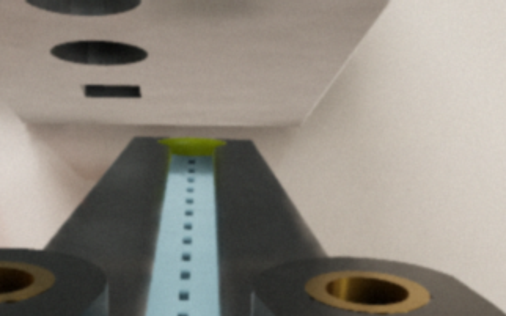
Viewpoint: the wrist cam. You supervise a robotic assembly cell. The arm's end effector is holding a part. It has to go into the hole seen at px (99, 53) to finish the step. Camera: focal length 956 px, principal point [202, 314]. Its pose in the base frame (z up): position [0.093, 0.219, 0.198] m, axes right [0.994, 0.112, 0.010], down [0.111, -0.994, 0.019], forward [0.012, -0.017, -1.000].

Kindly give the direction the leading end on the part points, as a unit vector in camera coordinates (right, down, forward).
[0.01, -1.00, 0.00]
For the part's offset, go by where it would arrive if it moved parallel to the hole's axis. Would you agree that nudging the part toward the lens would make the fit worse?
Yes
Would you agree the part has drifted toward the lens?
Yes
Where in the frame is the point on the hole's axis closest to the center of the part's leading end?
[98, 147]
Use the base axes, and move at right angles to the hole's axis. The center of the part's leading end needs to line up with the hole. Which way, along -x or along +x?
-x
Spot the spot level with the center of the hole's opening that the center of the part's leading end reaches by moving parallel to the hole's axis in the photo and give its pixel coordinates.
[192, 46]
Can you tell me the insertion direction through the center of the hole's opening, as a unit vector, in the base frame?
[-0.10, 0.99, 0.00]
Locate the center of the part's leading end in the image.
[191, 143]
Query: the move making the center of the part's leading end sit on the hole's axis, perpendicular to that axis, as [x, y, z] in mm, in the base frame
[-11.2, -1.2, -3.9]
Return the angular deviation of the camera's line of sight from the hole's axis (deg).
76
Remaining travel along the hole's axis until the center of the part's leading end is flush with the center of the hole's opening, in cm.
1.14 cm
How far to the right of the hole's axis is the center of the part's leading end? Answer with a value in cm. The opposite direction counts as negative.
1.10
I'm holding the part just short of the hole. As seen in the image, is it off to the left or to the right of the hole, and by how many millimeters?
To the right, 11.0 mm
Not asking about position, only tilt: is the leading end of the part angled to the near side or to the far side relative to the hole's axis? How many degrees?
1° to the far side
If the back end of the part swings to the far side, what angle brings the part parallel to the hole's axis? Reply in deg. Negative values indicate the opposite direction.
1
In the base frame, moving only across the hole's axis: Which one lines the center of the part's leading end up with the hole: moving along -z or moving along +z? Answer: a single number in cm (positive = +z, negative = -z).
-0.39
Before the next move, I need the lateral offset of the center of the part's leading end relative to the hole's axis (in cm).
1.19
